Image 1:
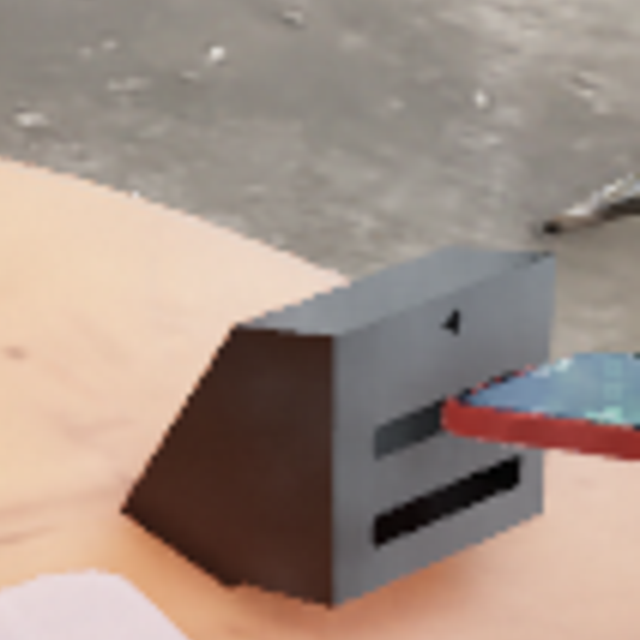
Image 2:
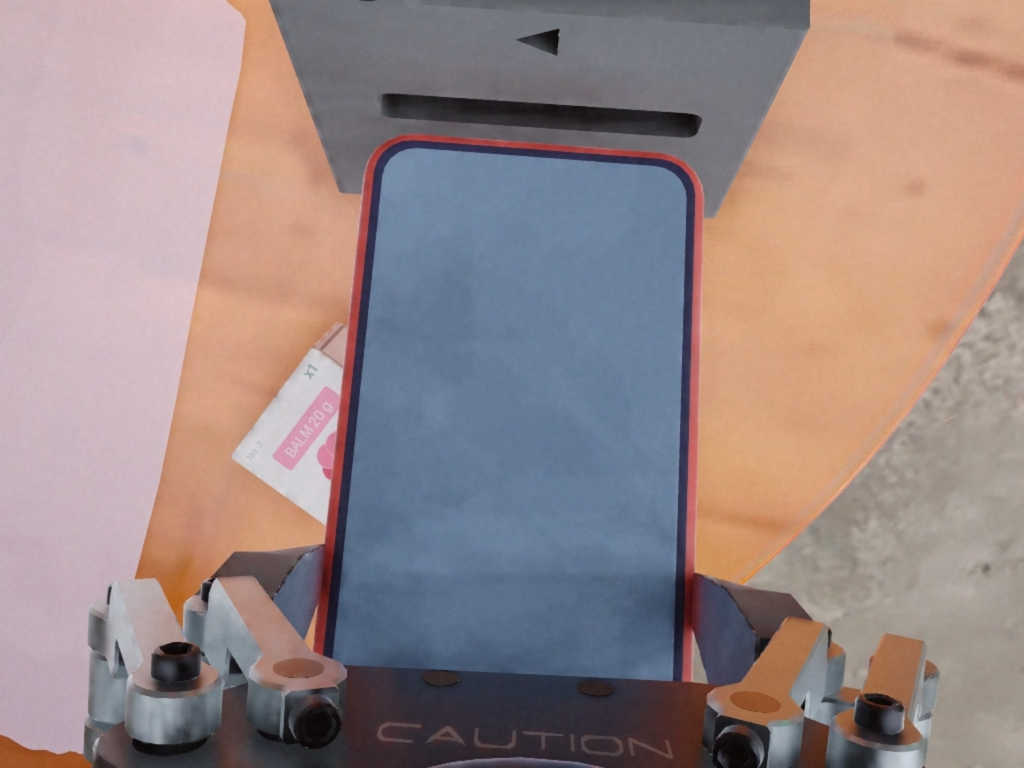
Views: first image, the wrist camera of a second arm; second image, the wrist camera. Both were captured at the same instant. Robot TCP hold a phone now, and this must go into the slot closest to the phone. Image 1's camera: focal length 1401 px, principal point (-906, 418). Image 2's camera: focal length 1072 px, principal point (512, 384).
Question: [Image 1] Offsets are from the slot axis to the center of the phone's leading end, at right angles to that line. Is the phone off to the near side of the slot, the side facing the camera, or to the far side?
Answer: near
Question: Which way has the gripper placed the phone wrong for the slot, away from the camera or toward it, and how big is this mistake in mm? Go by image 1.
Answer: Toward the camera, 4.0 mm.
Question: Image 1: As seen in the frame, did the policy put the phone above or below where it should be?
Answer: Above
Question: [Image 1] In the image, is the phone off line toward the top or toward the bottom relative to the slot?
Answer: Toward the top
